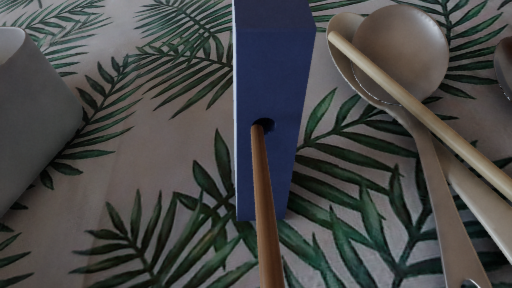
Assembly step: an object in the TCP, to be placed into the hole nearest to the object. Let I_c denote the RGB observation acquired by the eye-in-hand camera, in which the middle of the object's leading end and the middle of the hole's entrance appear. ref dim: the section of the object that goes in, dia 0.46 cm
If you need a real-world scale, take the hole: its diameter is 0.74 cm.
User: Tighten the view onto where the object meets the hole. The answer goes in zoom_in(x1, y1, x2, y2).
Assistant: zoom_in(190, 80, 310, 200)
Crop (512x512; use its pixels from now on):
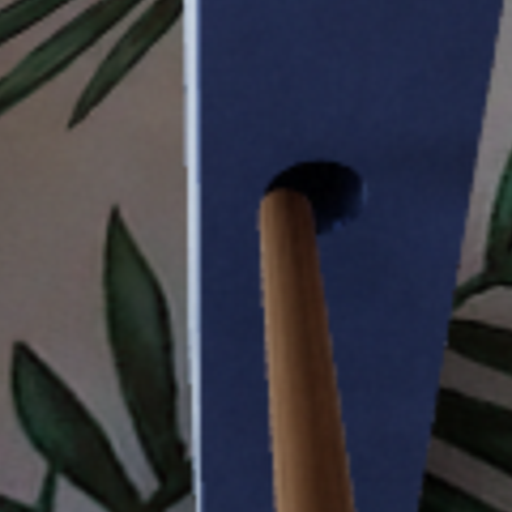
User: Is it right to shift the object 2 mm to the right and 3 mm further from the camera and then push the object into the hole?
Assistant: Yes. It's already straight, so go ahead.
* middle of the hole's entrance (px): [315, 198]
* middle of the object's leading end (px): [284, 200]
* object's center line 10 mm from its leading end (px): [295, 311]
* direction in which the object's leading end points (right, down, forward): [-0.07, -0.74, 0.67]
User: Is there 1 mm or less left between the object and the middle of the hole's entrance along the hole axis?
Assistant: no
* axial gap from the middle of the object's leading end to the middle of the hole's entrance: 3 mm
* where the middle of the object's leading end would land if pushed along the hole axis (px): [280, 166]
